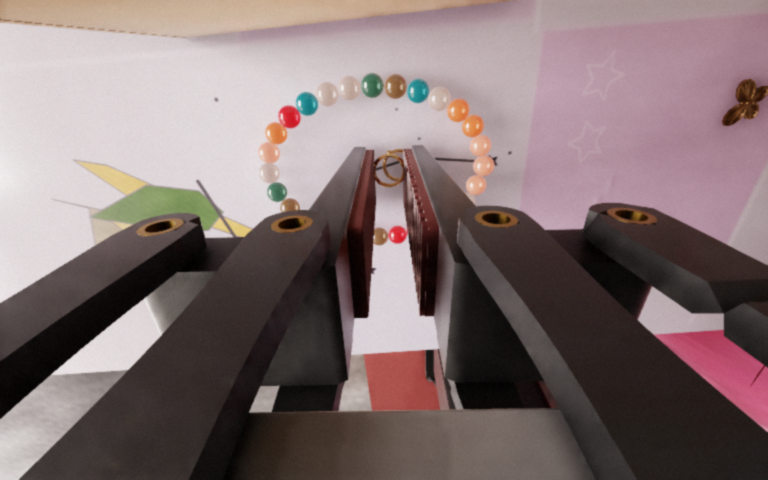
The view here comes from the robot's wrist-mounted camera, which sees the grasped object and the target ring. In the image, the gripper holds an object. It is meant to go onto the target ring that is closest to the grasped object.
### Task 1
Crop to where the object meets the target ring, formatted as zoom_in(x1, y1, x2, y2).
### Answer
zoom_in(340, 110, 440, 210)
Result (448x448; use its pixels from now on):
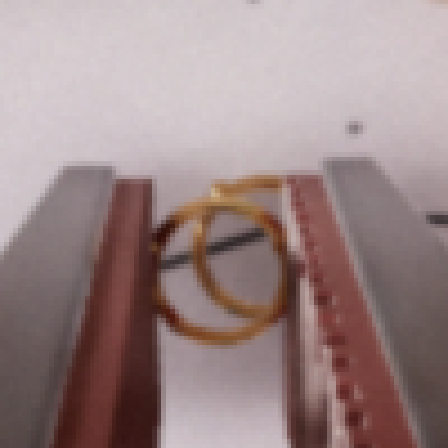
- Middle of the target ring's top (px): (261, 248)
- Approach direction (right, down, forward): [-0.01, -0.48, 0.88]
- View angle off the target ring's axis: 16 deg
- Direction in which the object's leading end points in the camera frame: [0.00, -0.46, 0.89]
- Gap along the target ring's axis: 3.5 mm
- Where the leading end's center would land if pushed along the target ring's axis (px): (223, 255)
